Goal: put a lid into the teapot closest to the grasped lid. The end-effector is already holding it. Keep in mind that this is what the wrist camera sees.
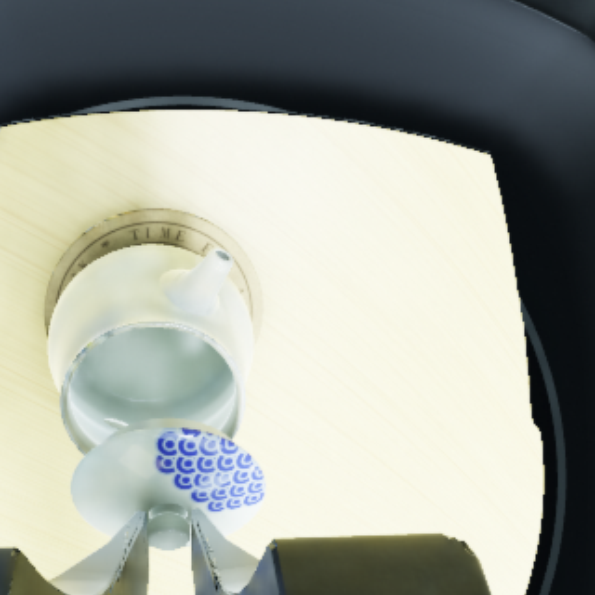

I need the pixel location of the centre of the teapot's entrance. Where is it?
(153, 408)
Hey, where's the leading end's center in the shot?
(168, 470)
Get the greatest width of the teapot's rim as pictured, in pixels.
174
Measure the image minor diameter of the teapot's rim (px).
148
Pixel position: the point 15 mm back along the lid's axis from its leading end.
(168, 506)
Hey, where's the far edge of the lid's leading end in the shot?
(171, 513)
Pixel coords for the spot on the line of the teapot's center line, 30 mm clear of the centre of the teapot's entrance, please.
(155, 463)
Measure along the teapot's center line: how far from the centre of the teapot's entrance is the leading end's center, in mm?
11 mm
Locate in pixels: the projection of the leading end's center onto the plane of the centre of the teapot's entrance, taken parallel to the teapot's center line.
(166, 451)
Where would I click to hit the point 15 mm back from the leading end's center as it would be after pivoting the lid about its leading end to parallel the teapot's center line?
(170, 499)
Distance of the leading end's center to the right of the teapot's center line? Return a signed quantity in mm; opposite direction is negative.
4
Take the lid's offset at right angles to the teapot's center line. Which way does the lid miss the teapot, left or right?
right
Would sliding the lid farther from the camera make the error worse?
Yes
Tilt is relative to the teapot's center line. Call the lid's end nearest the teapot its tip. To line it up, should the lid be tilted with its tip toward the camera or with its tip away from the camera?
Tilt it 12° with its tip away from the camera.
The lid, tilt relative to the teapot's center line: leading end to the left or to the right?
right
